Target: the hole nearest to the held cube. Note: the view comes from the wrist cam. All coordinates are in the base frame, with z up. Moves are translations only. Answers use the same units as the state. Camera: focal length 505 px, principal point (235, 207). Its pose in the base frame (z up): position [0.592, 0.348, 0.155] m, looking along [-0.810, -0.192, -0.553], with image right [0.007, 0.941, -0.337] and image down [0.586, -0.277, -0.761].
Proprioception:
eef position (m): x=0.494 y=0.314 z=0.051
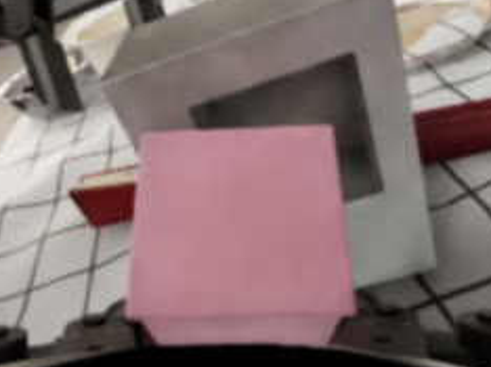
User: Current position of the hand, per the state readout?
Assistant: x=0.494 y=0.314 z=0.051

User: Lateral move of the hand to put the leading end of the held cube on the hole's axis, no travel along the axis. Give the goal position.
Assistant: x=0.494 y=0.330 z=0.045
